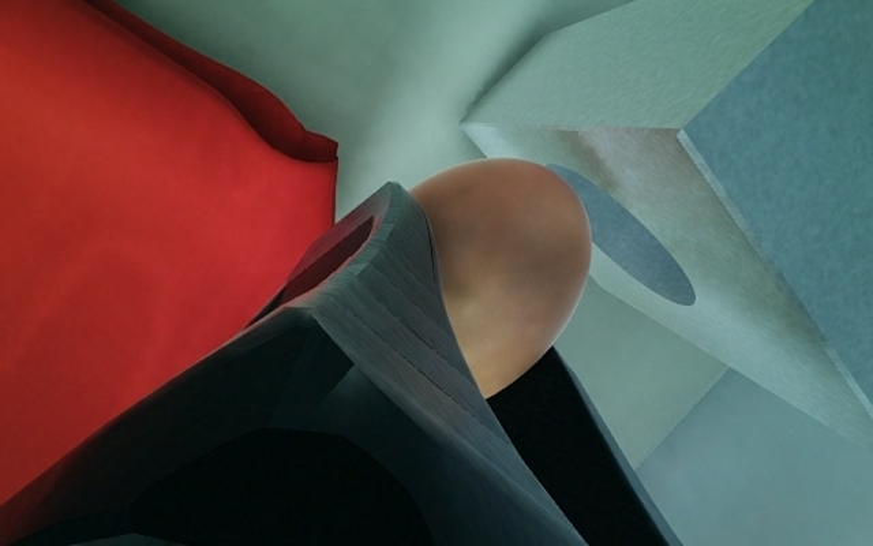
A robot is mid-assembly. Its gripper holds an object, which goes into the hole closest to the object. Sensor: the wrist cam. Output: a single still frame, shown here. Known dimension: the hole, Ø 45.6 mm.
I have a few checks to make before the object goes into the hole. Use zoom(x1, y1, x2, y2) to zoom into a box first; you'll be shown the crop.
zoom(290, 0, 730, 440)
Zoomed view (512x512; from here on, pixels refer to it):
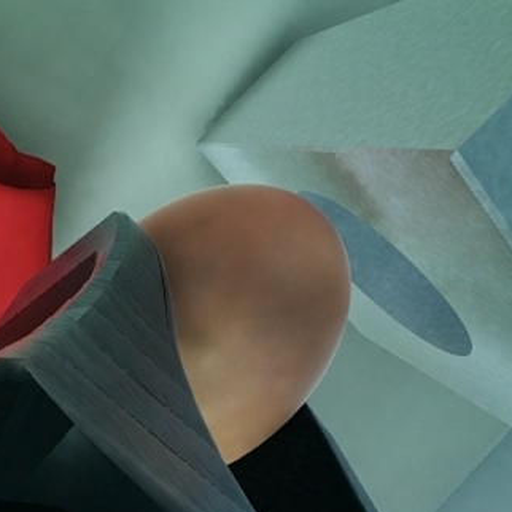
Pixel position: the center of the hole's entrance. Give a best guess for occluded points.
x=377, y=274
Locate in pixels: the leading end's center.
x=322, y=215
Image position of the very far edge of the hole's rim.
x=356, y=286
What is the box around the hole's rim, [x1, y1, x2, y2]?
[294, 190, 471, 355]
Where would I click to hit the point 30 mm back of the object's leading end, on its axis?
x=188, y=340
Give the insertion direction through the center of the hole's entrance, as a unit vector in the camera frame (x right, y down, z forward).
[0.71, -0.70, -0.06]
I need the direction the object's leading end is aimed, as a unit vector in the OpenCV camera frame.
[0.73, -0.68, -0.07]
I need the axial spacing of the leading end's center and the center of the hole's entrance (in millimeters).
4 mm
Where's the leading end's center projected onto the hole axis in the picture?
x=360, y=290
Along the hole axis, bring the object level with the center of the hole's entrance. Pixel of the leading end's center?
x=342, y=196
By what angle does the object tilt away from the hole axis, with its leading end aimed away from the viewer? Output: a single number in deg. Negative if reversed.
-0.5
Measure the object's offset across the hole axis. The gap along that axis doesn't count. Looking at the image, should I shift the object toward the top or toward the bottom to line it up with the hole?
Shift it toward the bottom of the image.
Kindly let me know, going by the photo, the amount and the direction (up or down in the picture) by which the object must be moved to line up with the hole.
Down, 14 mm
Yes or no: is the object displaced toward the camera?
Yes
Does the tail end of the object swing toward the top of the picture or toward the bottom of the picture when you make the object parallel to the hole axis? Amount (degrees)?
Down, 1.4°
